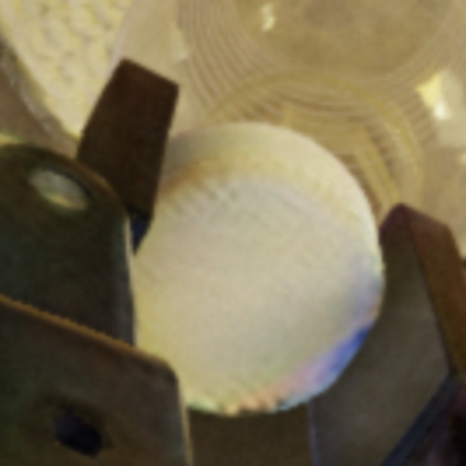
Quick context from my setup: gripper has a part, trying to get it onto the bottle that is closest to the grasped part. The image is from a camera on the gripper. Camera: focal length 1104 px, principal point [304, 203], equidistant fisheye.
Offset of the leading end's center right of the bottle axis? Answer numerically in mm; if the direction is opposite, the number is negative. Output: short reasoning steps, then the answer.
Leading end at [238, 252], bottle at [294, 221]
Gap along the axis ≈ 9.7 mm
Pushed straight on, it lands at [248, 217]
Its miss has a component of 45.1 px left
Scale that way ≈ 8.82 px/mm
Offset = 45.1 / 8.82 = 5.1 mm
Answer: -5.1
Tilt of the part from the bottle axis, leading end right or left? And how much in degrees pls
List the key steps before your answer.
Leading end at [238, 252]
10 mm back along its center line: [238, 295]
If it were straight, that would be at [226, 293]
The difference has a component of 11.9 px right
At about 10.29 px/mm, that's 11.9 / 10.29 = 1.2 mm
Its back end leans asin(1.2 / 10) = 7° that way, so its leading end points left
Answer: Left, 7°
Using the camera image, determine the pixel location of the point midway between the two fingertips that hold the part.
[247, 219]
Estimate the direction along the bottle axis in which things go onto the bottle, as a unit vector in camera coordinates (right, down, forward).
[0.06, -0.36, 0.93]
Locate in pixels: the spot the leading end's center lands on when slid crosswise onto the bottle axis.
[287, 256]
